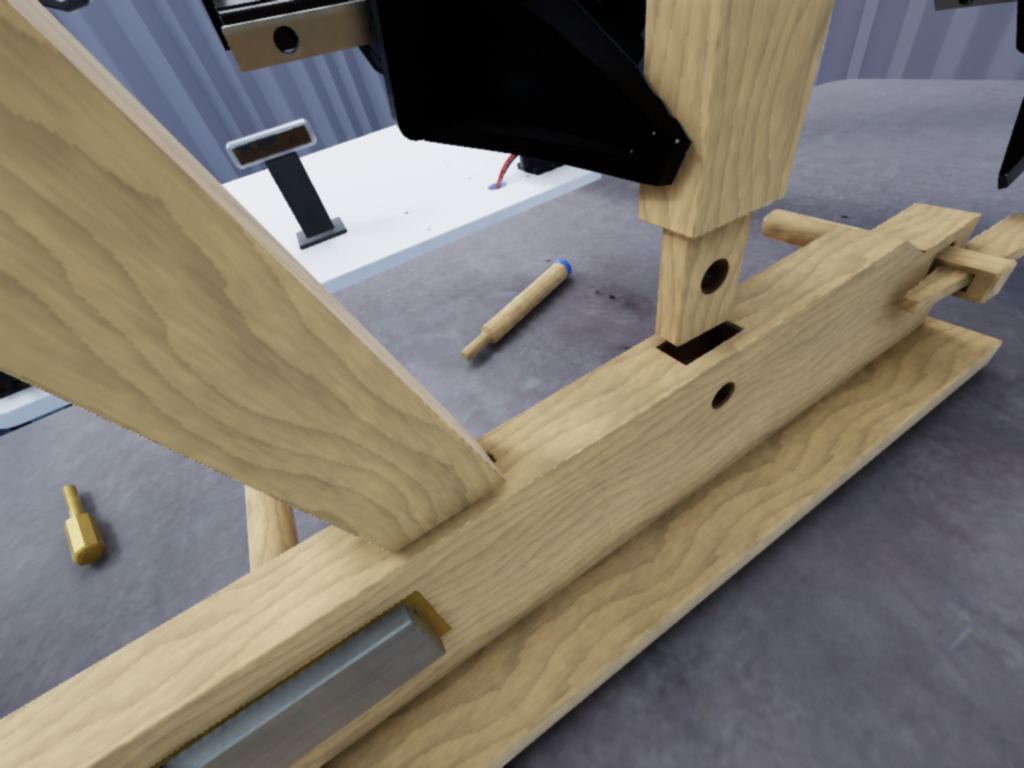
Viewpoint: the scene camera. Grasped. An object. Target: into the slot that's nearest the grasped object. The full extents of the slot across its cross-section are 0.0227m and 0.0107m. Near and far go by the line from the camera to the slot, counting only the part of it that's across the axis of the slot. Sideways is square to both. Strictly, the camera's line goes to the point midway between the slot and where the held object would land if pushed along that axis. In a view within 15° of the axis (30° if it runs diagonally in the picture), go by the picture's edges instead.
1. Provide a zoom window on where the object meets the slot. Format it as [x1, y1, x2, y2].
[460, 40, 850, 430]
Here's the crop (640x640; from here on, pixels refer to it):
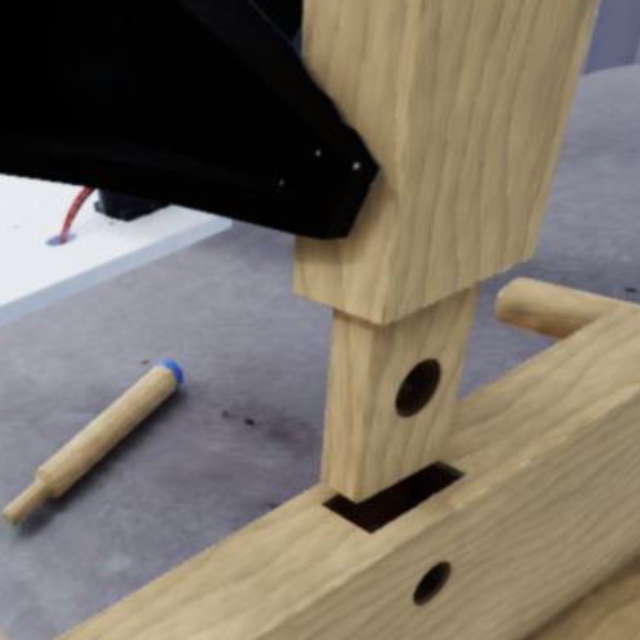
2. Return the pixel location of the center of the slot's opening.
(393, 488)
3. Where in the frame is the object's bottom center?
(380, 471)
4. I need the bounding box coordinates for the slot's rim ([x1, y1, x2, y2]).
[323, 449, 464, 532]
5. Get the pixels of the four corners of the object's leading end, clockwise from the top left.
(316, 483), (403, 438), (446, 459), (356, 508)
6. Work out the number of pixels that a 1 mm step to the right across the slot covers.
5.9
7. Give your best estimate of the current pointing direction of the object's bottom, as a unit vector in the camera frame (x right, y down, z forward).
[0.16, 0.73, 0.66]
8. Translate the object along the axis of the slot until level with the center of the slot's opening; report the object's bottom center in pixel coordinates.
(379, 481)
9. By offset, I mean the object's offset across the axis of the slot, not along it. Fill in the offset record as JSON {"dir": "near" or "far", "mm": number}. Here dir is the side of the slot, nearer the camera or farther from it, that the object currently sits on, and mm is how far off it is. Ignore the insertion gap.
{"dir": "far", "mm": 2.0}
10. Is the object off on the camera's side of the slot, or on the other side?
the other side
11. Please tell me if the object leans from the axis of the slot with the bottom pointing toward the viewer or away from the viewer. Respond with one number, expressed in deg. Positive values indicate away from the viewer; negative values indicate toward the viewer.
-1
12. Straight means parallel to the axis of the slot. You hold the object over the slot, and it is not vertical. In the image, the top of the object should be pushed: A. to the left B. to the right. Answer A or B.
A
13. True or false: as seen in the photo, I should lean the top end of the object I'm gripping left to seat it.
True
